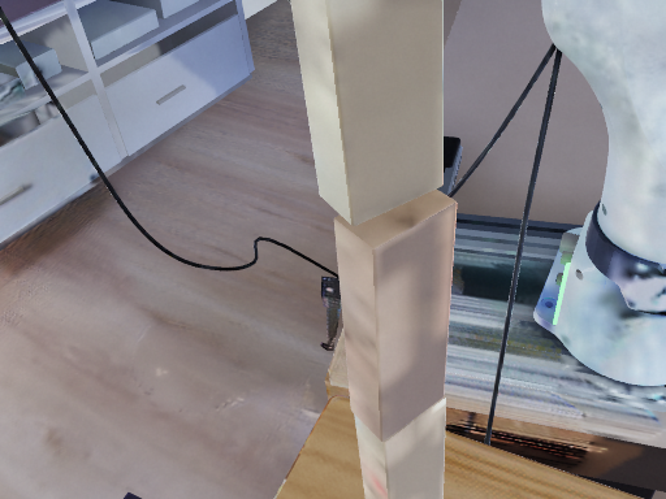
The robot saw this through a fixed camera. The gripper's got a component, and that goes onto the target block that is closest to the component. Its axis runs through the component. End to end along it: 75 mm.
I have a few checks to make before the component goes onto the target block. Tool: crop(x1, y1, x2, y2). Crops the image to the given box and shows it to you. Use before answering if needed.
crop(150, 0, 550, 400)
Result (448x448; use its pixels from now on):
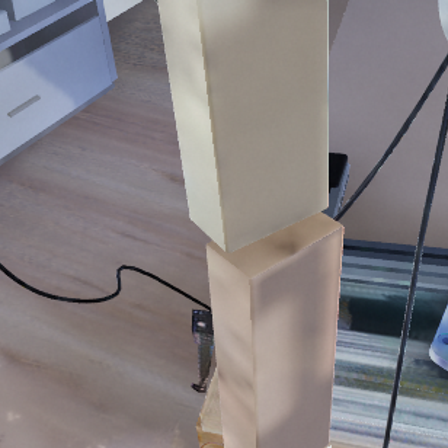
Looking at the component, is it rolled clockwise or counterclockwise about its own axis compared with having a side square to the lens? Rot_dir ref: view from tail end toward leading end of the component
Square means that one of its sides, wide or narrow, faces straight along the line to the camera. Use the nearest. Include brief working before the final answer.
Across its leading end, its midline runs from [207, 237] to [307, 192]
Square to the camera, that would run from [199, 218] to [319, 210]
So it's rolled about 32° counterclockwise
So: Counterclockwise
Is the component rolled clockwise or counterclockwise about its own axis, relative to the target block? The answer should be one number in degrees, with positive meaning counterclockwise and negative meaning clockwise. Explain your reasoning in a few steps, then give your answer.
Across its leading end, its midline runs from [207, 237] to [307, 192]
Matched to the target block, that would run from [211, 240] to [303, 190]
So it's rolled about 6° clockwise
So: -6
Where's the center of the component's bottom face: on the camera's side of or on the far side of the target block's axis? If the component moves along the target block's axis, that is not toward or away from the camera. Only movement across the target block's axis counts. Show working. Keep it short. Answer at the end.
Leading end at [259, 214], target block at [275, 234]
Gap along the axis ≈ 2.1 mm
Pushed straight on, it lands at [259, 222]
Its miss has a component of 12.4 px away from the camera
Scale that way ≈ 2.96 px/mm
Offset = 12.4 / 2.96 = 4.2 mm
So: Far side
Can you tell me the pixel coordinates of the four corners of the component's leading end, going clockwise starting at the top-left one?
[189, 219], [286, 177], [329, 208], [227, 255]
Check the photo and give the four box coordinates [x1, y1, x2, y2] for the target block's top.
[203, 194, 346, 280]
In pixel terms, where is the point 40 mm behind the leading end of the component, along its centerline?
[247, 25]
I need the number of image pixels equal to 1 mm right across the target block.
4.9
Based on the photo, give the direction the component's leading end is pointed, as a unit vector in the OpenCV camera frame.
[0.10, 0.75, 0.65]
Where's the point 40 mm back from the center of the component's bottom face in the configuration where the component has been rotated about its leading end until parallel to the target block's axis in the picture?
[251, 25]
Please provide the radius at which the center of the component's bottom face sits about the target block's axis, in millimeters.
5.2 mm
